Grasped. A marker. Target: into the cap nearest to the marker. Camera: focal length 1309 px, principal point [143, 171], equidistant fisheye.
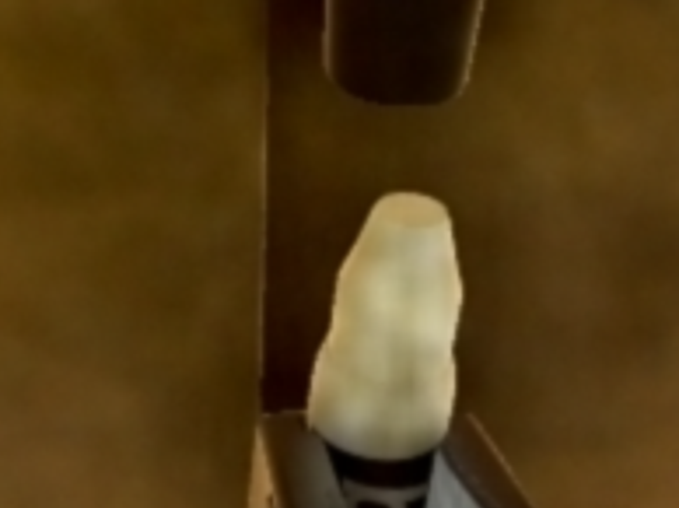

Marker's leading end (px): [412, 210]
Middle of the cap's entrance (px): [395, 75]
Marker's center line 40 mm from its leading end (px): [365, 486]
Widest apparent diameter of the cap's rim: 136 px
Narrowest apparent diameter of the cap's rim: 52 px
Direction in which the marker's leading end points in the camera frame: [0.04, -0.89, -0.46]
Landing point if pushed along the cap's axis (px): [427, 85]
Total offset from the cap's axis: 3.9 mm
